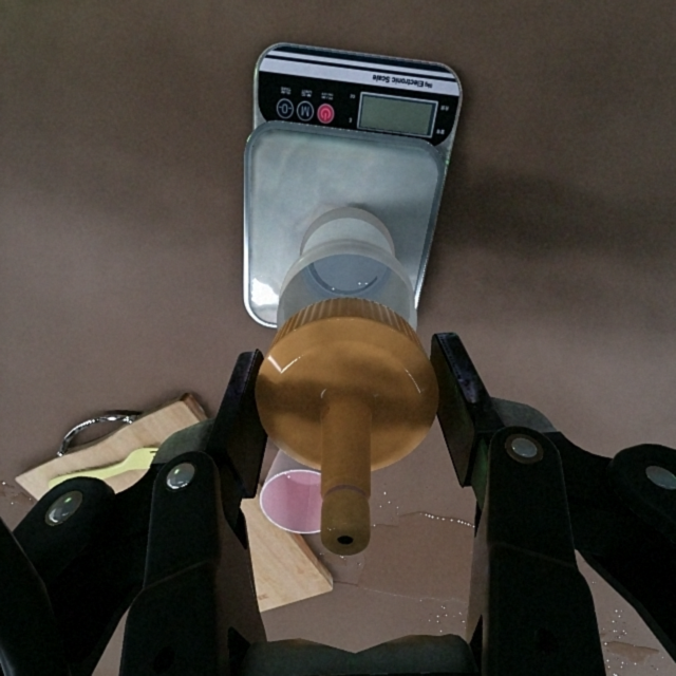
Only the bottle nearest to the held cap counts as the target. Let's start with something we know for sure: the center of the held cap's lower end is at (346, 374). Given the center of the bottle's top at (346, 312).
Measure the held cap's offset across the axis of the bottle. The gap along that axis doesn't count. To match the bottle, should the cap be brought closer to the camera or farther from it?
Closer
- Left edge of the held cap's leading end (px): (267, 374)
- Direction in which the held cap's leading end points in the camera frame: [0.03, -0.38, 0.92]
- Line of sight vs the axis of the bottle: 18°
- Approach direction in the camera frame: [0.02, -0.38, 0.92]
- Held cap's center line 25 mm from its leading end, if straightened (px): (346, 419)
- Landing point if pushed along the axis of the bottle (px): (346, 349)
